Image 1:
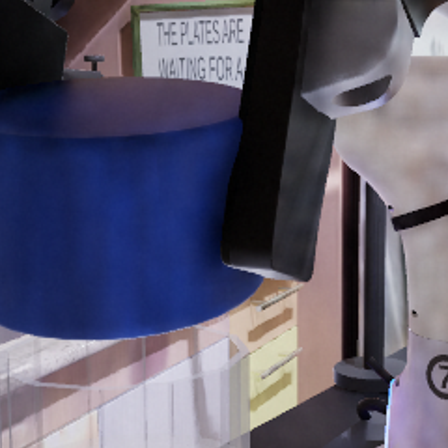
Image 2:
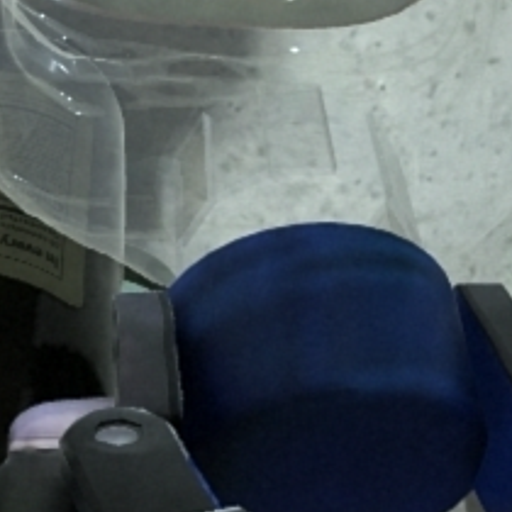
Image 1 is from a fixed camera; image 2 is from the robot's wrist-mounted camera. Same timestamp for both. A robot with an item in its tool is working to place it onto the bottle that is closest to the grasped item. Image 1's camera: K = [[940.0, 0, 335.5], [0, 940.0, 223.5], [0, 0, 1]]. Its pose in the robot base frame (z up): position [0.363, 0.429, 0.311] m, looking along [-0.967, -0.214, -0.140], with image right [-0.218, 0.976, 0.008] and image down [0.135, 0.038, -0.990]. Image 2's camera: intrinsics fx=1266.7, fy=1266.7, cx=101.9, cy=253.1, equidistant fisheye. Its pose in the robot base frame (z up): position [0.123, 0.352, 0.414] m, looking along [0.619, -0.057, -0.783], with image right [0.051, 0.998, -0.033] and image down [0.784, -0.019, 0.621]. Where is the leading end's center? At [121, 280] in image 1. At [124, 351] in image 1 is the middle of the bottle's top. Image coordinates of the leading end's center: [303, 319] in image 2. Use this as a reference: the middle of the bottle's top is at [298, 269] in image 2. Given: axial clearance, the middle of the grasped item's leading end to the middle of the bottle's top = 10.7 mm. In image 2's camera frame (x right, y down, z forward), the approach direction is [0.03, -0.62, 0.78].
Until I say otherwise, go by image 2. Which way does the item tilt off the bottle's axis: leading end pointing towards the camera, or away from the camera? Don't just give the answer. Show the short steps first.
If it were straight, the item would be seen about 42° from end-on
It's seen about 53° from end-on
Its rear end leans 53 - 42 = 11° away from the camera, so its leading end points towards the camera
Answer: Towards

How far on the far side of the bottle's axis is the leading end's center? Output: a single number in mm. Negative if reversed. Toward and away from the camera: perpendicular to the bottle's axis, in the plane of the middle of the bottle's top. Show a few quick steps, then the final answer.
Image 2: leading end at [303, 319], bottle at [298, 269]
Image 1: leading end at [121, 280], bottle at [124, 351]
Let g be the gap along the axis, d the offset away from image 2's camera, and s the offset to the right in image 2
s ≈ -0.2 mm
In image 2 it looks 7.0 mm out along the axis: 0.64 g + 0.77 d = 7.0
In image 1 it looks 10.3 mm out along the axis: 0.96 g - 0.26 d - 0.08 s = 10.3
Solving: g = 10.8 mm, d = 0.2 mm
Answer: 0.2

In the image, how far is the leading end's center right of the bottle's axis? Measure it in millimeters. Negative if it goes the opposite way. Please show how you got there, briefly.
Leading end at [303, 319], bottle at [298, 269]
Gap along the axis ≈ 10.7 mm
Pushed straight on, it lands at [297, 270]
Its miss has a component of 1.1 px left
Scale that way ≈ 6.91 px/mm
Offset = 1.1 / 6.91 = 0.2 mm
Answer: -0.2

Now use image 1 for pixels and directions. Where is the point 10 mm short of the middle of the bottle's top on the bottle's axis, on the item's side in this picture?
[123, 284]

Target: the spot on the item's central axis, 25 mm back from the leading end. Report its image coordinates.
[109, 111]

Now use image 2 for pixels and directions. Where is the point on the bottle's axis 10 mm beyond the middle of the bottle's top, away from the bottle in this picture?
[304, 315]

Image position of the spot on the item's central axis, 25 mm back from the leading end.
[325, 475]

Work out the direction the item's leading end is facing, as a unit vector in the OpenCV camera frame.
[-0.02, -0.76, 0.65]

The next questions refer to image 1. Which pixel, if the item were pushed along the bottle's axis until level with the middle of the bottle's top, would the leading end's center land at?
[123, 351]
